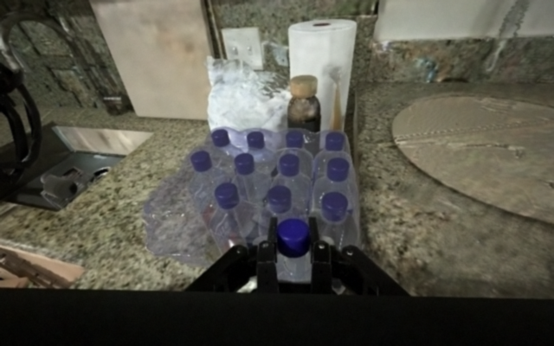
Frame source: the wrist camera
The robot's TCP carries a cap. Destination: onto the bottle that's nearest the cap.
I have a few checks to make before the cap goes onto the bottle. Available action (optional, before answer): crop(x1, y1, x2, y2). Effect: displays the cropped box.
crop(260, 200, 360, 300)
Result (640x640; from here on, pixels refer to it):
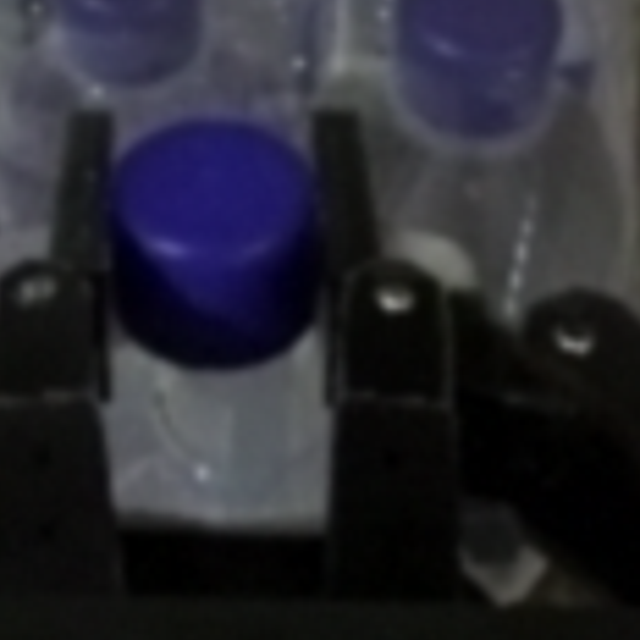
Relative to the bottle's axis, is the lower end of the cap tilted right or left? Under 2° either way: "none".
none
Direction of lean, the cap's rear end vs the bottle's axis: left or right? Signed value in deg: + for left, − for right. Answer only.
0
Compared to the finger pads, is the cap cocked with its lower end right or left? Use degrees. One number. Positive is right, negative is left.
3
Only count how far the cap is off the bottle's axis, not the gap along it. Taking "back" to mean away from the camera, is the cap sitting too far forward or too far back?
too far back
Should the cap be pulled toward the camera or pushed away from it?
pulled
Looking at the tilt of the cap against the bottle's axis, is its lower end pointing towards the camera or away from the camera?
towards
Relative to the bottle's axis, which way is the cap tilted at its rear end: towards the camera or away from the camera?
away
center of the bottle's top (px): (237, 333)
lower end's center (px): (216, 291)
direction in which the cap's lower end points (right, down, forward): [0.08, 0.90, 0.44]
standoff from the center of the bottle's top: 8.1 mm
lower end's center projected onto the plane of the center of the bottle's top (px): (218, 322)
